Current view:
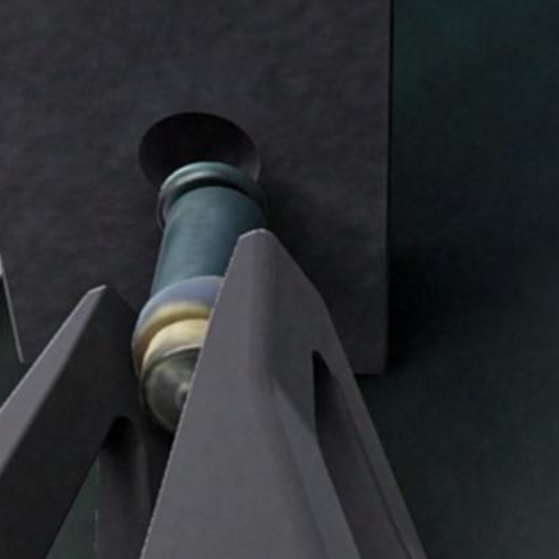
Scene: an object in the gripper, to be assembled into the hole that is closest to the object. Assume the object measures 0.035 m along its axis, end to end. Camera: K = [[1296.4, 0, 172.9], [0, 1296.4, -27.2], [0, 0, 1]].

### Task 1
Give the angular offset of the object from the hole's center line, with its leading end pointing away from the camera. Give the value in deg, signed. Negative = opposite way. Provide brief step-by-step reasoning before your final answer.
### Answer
Leading end at (212, 204)
20 mm back along its center line: (201, 310)
If it were straight, that would be at (200, 320)
The difference has a component of 9.3 px towards the camera
At about 5.78 px/mm, that's 9.3 / 5.78 = 1.6 mm
Its back end leans asin(1.6 / 20) = 5° that way, so its leading end points away from the camera
Final answer: 5
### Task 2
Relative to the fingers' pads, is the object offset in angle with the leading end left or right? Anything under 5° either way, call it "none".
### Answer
none
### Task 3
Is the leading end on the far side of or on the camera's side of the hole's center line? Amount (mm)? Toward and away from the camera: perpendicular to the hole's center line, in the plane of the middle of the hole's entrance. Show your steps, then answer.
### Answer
Leading end at (212, 204), hole at (199, 159)
Gap along the axis ≈ 3.5 mm
Pushed straight in, it lands at (214, 185)
Its miss has a component of 23.9 px away from the camera
Scale that way ≈ 5.61 px/mm
Offset = 23.9 / 5.61 = 4.3 mm
Final answer: 4.3 mm to the far side
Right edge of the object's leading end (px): (267, 211)
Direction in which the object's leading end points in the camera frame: [0.10, -0.48, 0.87]
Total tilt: 5°
